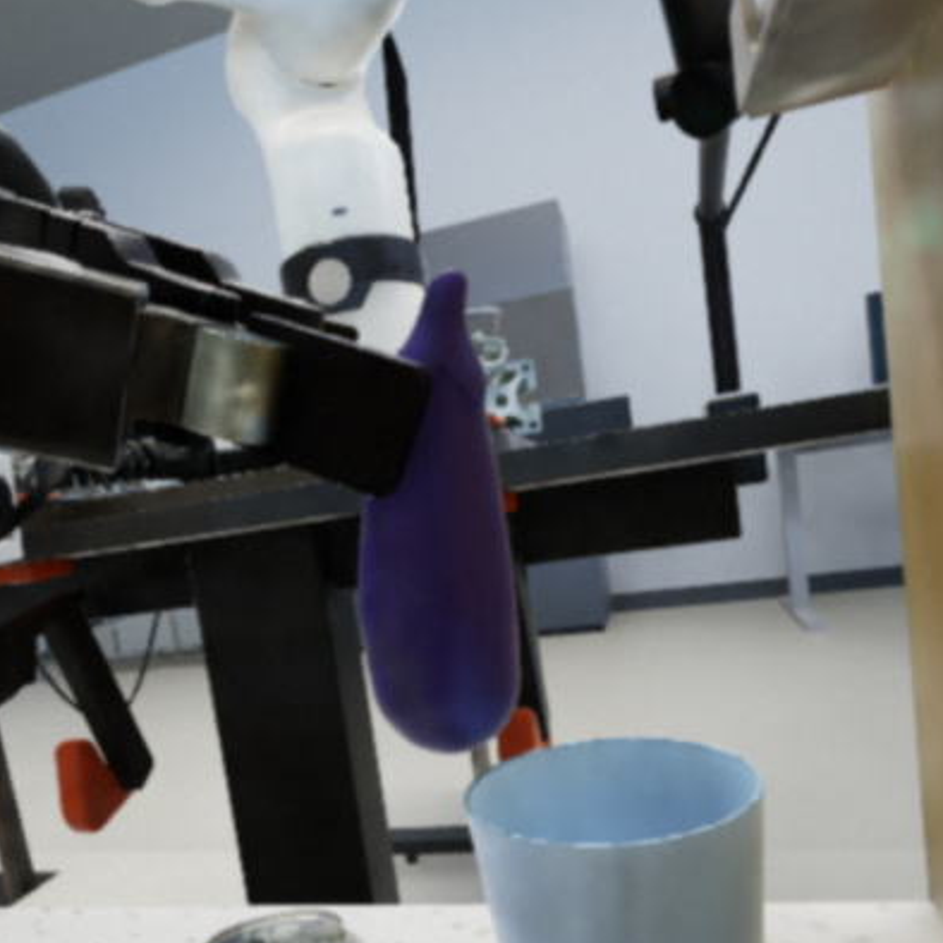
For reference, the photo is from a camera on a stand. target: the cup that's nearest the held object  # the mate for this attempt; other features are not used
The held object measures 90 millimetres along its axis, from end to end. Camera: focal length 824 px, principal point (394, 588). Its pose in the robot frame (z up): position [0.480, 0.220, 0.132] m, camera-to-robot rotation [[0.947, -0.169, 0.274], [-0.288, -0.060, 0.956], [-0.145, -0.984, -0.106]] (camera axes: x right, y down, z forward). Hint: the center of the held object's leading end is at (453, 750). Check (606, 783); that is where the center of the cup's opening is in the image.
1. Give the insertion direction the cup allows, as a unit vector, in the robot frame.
[0.00, 0.00, -1.00]
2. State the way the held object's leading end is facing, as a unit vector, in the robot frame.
[-0.07, 0.05, -1.00]
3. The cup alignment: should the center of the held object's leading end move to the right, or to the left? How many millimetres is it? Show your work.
Leading end at (453, 750), cup at (606, 783)
Gap along the axis ≈ 1.1 mm
Pushed straight in, it lands at (454, 755)
Its miss has a component of 145.8 px to the left
Scale that way ≈ 5.52 px/mm
Offset = 145.8 / 5.52 = 26.4 mm
=> right, 26.4 mm
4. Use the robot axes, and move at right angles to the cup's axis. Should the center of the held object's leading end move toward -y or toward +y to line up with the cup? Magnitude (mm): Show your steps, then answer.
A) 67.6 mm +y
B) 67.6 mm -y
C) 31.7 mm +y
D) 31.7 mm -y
Move to the right ≈ 26.4 mm, along [0.92, -0.40, 0.00]
Move away from the viewer ≈ -23.0 mm, along [0.40, 0.92, 0.00]
y: 26.4 × -0.4 + -23.0 × 0.92 = -31.7 mm
=> D
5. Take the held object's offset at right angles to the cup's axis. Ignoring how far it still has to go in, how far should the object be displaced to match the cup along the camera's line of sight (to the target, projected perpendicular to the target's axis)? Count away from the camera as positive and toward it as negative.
-23.0 mm
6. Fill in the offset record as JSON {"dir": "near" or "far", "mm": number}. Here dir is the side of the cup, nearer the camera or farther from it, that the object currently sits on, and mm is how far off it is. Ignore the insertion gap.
{"dir": "far", "mm": 23.0}
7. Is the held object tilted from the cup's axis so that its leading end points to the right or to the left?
left
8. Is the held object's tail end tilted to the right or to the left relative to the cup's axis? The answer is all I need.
right
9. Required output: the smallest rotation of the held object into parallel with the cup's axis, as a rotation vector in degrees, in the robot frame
[-3, -4, 0]
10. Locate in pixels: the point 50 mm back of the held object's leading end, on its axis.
(438, 497)
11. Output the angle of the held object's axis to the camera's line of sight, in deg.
71°
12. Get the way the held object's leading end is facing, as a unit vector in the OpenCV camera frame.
[0.07, 0.99, 0.13]
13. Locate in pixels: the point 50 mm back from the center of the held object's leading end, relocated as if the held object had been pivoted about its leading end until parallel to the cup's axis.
(417, 499)
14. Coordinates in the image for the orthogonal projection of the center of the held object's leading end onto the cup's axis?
(605, 776)
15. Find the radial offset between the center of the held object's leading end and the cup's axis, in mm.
35.0 mm
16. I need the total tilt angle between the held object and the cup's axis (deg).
5°
